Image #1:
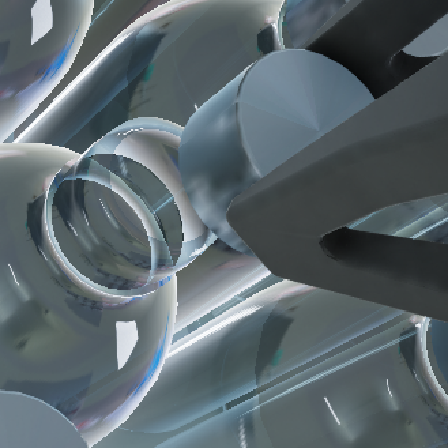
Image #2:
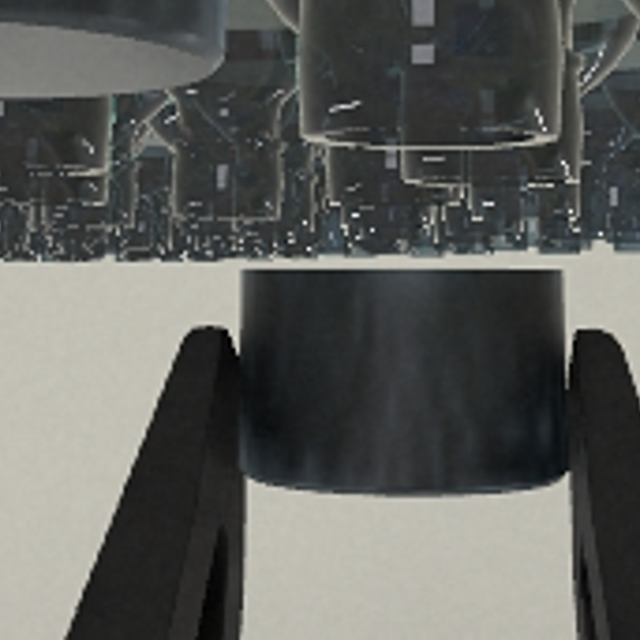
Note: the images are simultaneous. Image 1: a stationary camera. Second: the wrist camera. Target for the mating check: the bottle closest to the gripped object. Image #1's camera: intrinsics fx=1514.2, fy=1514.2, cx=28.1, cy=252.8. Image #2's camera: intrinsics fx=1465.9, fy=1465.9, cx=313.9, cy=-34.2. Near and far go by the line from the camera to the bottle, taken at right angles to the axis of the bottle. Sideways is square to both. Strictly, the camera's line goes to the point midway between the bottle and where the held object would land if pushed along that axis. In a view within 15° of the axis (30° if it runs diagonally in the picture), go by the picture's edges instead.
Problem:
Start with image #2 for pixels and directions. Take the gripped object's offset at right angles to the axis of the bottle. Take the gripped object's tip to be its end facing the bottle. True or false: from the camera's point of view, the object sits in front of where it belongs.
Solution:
True
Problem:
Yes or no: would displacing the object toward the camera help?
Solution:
No
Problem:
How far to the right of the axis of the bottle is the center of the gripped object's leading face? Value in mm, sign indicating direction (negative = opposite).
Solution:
-3
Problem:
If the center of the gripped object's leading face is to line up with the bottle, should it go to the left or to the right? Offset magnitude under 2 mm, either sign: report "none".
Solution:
Right
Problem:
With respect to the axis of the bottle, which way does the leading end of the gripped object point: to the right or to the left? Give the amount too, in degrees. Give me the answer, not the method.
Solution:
0°
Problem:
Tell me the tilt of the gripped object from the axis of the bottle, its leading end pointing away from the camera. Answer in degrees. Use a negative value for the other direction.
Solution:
0
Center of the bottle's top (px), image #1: (164, 185)
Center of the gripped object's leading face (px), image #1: (256, 176)
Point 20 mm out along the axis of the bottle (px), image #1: (230, 133)
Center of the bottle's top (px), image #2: (429, 138)
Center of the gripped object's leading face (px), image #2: (401, 269)
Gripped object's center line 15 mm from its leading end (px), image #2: (402, 449)
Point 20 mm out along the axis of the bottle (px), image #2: (431, 355)
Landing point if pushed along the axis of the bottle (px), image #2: (400, 128)
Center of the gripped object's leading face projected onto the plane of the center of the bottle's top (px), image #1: (215, 206)
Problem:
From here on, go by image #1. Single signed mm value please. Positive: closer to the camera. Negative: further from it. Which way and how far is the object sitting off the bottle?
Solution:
-6
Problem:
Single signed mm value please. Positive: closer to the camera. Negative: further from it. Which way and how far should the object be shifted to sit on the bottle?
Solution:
6
